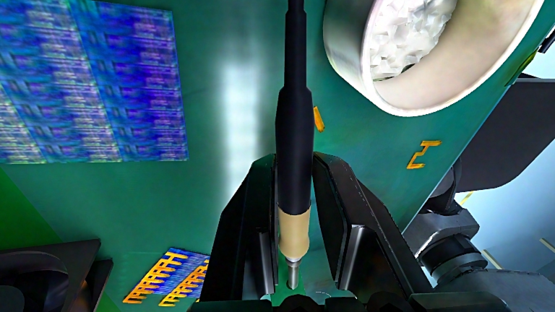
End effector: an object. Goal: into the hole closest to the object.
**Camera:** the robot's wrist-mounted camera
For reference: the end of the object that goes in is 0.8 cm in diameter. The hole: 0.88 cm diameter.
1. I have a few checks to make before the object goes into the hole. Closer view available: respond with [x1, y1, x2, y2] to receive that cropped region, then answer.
[240, 212, 340, 312]
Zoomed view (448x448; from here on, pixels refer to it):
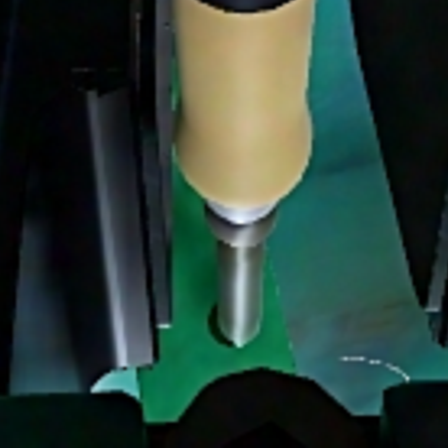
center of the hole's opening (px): [230, 322]
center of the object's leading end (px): [239, 343]
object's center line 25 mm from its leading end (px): [239, 291]
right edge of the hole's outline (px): [252, 322]
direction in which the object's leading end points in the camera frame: [0.04, 0.76, 0.65]
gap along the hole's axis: 1.9 mm
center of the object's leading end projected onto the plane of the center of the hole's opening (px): [239, 347]
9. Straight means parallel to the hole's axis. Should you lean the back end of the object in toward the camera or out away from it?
away
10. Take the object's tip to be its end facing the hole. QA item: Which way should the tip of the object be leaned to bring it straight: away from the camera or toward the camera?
The tip should be leaned 2° toward the camera.
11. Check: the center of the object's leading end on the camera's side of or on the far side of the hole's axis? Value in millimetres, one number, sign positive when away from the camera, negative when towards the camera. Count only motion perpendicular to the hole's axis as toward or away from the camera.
-4.6
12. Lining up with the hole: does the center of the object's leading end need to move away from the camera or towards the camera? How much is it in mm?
4.6 mm away
